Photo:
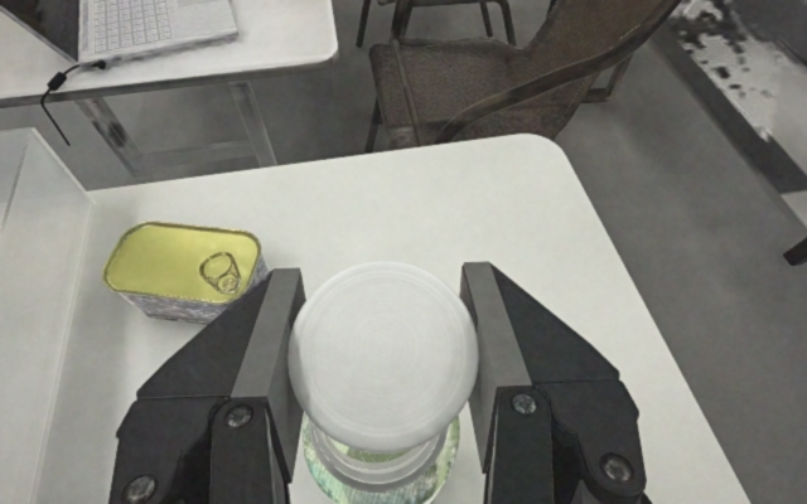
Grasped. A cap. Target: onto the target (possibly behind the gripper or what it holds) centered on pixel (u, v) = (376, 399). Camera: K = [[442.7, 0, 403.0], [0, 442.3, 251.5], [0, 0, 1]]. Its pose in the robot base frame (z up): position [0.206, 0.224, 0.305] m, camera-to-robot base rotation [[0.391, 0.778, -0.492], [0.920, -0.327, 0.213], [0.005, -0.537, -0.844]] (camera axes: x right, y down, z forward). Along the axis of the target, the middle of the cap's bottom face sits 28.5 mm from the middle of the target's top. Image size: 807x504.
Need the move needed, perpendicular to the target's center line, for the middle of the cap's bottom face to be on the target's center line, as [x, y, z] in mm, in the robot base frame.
[0.8, -3.7, 0.0]

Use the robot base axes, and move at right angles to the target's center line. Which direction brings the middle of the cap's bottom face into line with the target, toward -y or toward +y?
-y

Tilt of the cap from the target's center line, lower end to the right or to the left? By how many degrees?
1 degree left

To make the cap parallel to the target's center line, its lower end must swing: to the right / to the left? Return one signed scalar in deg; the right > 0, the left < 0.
1

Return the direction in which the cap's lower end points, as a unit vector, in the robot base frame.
[-0.16, 0.05, -0.99]

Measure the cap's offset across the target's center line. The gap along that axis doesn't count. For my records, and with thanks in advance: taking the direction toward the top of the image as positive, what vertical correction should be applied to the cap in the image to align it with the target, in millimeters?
-2 mm

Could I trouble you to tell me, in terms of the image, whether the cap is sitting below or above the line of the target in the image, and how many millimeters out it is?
Above, 2 mm

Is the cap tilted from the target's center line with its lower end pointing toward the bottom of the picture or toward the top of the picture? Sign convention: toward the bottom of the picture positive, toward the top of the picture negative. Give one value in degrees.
-10

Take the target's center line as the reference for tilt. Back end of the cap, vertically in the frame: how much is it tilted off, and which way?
10°, down
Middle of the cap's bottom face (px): (385, 357)
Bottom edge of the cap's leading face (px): (383, 453)
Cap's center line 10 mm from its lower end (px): (383, 349)
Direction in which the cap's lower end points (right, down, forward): [-0.02, 0.39, 0.92]
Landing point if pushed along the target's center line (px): (388, 391)
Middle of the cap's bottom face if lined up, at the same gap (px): (370, 367)
